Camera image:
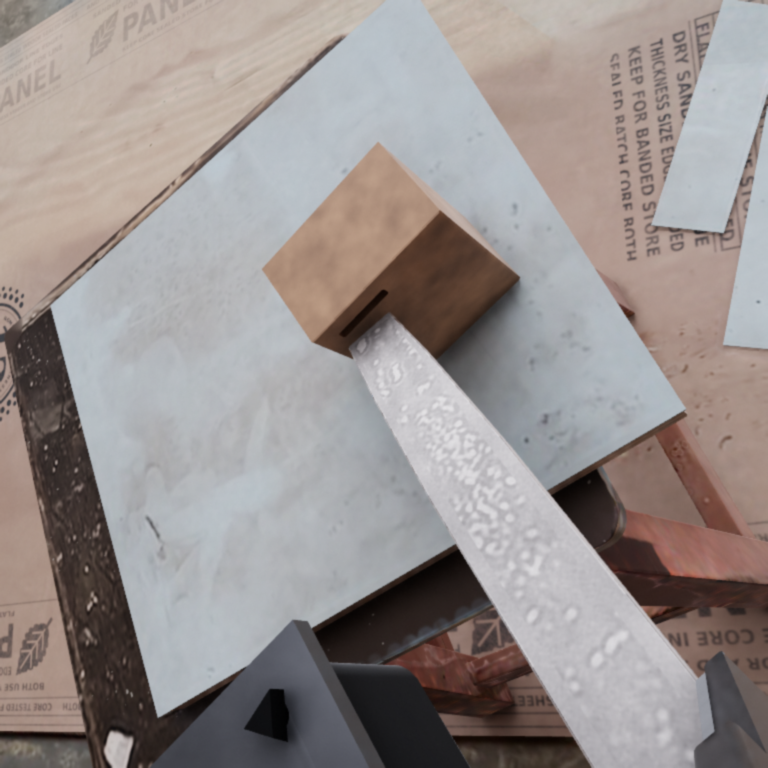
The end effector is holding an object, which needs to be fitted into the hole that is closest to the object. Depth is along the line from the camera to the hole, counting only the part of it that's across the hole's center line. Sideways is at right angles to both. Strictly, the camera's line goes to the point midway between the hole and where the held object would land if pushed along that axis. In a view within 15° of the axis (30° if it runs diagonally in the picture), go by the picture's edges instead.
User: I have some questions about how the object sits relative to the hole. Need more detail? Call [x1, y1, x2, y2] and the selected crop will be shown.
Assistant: [260, 210, 550, 500]
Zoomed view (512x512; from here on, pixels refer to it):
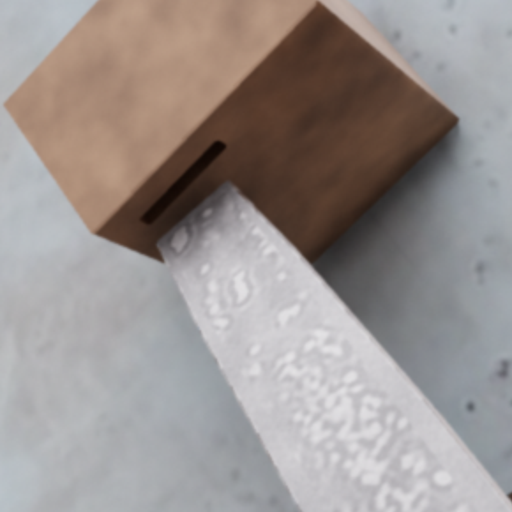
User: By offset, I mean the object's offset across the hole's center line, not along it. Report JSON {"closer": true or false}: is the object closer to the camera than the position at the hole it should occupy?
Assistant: {"closer": false}
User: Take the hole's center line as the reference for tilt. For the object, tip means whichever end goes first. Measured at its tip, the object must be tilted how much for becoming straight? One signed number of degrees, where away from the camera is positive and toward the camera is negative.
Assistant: -21°
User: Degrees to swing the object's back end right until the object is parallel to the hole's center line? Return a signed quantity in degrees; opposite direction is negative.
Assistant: 1
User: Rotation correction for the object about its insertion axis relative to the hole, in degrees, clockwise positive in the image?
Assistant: -9
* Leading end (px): (195, 215)
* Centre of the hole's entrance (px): (182, 183)
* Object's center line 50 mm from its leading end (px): (296, 356)
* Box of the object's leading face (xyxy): [154, 178, 237, 252]
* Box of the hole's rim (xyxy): [137, 139, 228, 225]
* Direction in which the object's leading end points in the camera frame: [-0.36, -0.54, 0.76]
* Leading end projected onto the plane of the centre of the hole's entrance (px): (187, 204)
